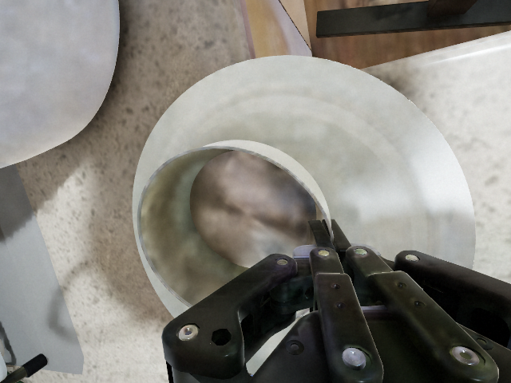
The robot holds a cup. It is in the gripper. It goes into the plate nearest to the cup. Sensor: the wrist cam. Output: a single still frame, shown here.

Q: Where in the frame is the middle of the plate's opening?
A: [273, 239]
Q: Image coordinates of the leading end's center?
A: [250, 213]
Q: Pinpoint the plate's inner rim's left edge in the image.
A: [147, 223]
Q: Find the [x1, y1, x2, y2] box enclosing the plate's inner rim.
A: [148, 80, 445, 370]
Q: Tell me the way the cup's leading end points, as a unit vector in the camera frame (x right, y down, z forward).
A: [0.26, -0.37, 0.89]
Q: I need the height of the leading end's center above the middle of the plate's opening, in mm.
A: 9 mm
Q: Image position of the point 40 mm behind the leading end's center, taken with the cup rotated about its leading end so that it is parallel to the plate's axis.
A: [225, 234]
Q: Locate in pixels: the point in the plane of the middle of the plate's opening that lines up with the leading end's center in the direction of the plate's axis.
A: [254, 209]
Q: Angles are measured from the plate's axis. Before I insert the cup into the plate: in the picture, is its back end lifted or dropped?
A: Dropped
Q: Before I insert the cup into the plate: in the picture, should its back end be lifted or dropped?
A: Lifted
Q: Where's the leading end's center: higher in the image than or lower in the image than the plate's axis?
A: higher
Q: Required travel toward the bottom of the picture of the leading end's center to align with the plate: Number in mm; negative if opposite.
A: +20
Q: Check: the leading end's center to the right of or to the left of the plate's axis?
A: left
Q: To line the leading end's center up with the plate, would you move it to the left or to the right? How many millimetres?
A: right, 14 mm
